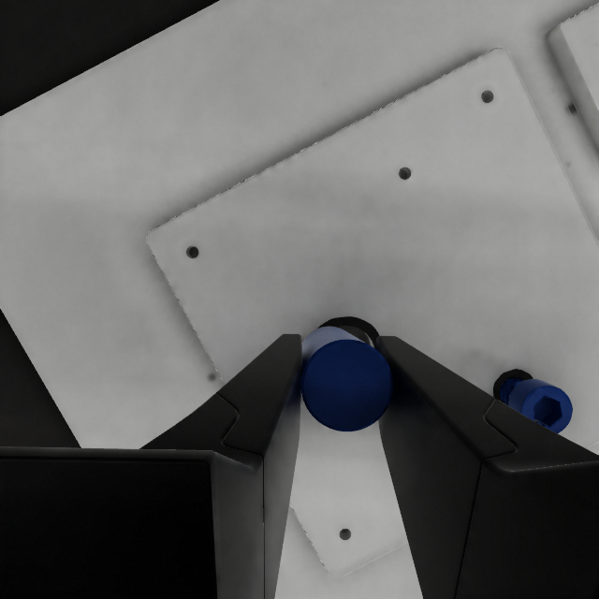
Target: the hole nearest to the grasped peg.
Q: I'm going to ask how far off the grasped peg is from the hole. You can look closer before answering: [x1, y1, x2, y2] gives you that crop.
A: [240, 270, 410, 440]
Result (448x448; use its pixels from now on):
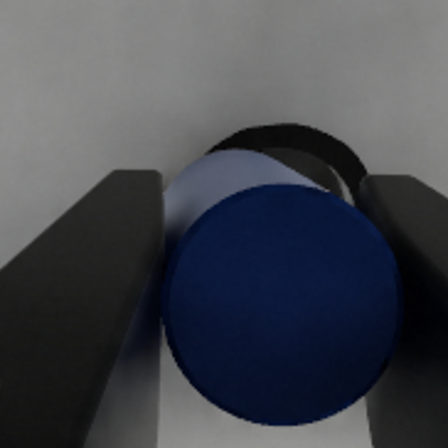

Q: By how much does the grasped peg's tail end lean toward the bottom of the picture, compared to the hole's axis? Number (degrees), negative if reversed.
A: -5

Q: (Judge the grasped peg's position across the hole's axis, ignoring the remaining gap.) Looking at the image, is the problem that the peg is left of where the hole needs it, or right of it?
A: It's left of it.

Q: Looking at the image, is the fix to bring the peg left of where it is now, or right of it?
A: The fix is to bring it right.

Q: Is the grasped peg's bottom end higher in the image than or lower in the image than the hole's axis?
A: higher

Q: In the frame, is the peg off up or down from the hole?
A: up

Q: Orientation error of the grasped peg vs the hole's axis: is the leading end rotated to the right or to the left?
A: right

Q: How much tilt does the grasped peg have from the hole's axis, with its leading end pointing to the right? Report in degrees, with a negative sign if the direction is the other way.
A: +2

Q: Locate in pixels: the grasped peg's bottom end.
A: (235, 227)

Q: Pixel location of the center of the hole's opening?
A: (277, 228)

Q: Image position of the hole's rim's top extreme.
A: (278, 146)

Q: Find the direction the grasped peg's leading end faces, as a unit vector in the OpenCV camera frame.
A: [-0.01, 0.01, 1.00]

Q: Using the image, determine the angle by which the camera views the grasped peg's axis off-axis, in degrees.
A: 7°

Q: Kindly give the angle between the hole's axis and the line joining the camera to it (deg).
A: 12°

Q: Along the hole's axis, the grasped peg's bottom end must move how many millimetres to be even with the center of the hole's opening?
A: Hard to tell when looking along the axis: probably 0 to 14 mm. A side view would help.

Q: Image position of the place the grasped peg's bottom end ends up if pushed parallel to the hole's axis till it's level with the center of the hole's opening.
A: (231, 220)
